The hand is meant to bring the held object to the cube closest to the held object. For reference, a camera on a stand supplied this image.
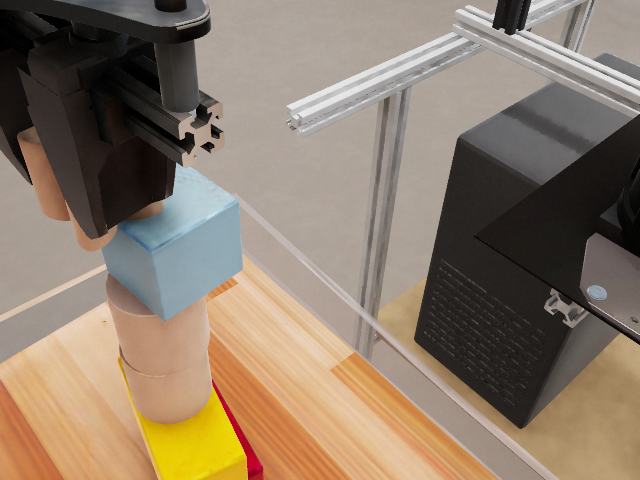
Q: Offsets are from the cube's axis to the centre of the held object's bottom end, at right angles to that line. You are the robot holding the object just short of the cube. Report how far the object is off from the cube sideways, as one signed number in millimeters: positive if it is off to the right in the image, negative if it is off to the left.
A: -16 mm
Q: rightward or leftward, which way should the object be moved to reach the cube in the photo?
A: rightward
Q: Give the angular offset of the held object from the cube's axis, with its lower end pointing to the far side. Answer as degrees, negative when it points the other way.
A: 1
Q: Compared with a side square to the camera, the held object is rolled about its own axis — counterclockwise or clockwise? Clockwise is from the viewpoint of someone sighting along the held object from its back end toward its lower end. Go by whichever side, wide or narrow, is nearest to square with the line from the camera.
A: Counterclockwise
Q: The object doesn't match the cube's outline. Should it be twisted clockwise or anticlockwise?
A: clockwise
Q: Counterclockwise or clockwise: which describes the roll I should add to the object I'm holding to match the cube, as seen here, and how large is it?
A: Clockwise, 2°.
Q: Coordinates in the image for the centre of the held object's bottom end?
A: (103, 207)
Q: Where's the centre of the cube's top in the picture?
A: (163, 199)
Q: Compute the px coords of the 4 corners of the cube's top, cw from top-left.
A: (86, 200), (175, 153), (240, 199), (150, 254)
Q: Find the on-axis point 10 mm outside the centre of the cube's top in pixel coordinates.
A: (158, 171)
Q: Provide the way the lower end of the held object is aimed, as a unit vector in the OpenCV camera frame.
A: [-0.05, 0.71, 0.70]
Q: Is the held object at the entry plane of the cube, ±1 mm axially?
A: Yes
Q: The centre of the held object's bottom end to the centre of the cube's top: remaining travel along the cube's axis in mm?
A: 1 mm
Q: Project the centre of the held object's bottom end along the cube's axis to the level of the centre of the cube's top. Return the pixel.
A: (103, 209)
